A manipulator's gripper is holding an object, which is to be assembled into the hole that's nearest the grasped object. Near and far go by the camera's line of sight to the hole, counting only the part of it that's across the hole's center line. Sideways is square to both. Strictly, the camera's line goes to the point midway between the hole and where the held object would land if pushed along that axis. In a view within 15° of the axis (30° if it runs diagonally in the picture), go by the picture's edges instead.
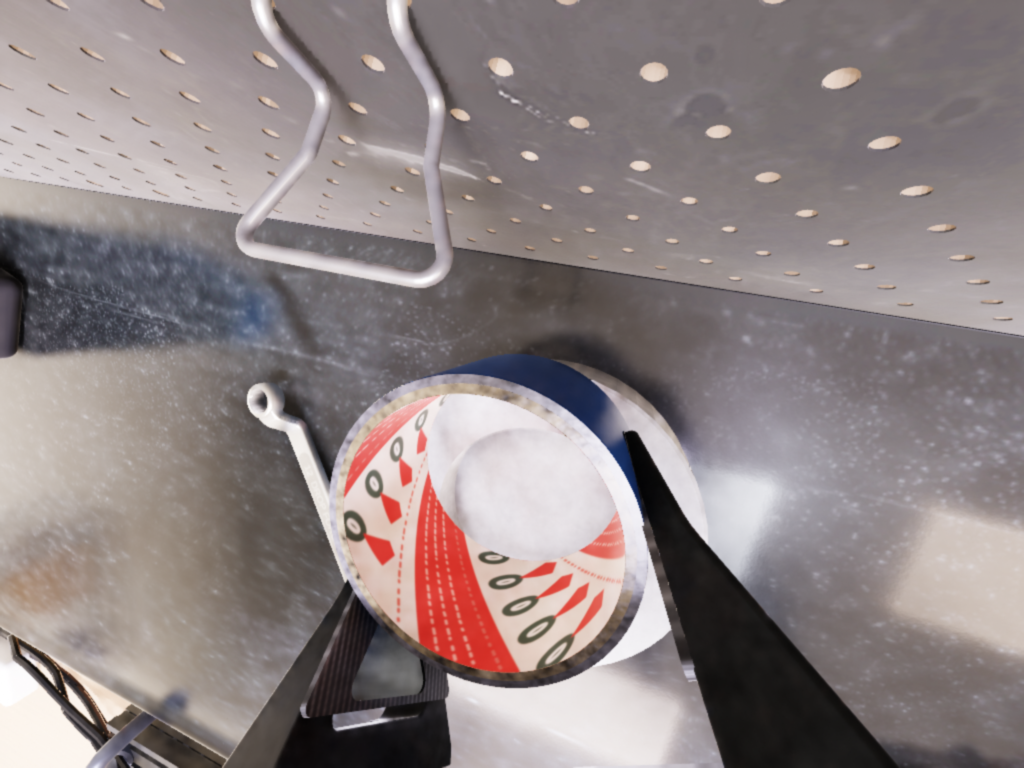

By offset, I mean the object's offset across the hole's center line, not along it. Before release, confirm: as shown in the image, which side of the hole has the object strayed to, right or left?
Left
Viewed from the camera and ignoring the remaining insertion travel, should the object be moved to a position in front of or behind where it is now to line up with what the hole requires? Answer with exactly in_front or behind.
behind
